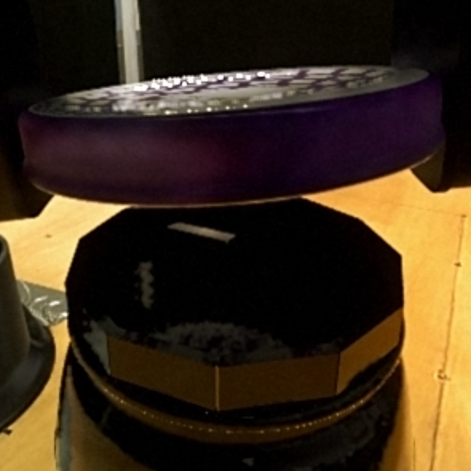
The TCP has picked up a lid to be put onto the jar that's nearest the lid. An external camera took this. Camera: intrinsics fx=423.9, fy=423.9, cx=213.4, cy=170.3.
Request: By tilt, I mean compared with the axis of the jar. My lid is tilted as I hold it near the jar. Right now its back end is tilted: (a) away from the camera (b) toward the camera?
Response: a
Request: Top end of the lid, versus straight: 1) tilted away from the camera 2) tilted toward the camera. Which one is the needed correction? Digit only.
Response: 2
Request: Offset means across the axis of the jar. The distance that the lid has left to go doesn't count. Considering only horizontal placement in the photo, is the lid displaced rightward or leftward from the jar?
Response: It's displaced leftward.
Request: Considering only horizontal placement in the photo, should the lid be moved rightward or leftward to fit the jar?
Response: It should be moved rightward.
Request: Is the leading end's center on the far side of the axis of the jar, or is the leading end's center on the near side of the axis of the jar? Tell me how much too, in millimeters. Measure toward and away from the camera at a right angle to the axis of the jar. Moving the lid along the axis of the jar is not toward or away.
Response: Far side, 1.2 mm
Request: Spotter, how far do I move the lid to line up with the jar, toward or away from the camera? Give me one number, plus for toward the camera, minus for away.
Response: +1.2 mm
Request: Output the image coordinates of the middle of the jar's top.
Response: (234, 246)
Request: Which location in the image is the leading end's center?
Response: (228, 138)
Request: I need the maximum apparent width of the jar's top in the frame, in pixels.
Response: 339 px
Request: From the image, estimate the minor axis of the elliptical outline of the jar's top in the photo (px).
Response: 176 px
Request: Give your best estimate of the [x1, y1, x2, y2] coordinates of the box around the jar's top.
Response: [68, 188, 406, 365]
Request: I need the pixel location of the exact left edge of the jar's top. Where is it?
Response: (75, 243)
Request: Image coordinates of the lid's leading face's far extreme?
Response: (230, 110)
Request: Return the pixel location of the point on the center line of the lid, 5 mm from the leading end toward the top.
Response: (226, 109)
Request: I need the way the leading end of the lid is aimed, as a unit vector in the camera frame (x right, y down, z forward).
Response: [0.09, 0.96, 0.28]
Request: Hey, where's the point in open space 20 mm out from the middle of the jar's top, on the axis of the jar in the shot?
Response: (235, 142)
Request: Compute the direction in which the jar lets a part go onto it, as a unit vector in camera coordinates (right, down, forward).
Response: [0.00, 0.95, 0.32]
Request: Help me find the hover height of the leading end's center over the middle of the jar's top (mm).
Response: 20.6 mm
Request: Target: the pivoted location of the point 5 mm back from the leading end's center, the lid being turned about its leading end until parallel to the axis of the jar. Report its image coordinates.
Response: (228, 109)
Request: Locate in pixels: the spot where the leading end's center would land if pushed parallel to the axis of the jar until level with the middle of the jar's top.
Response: (227, 242)
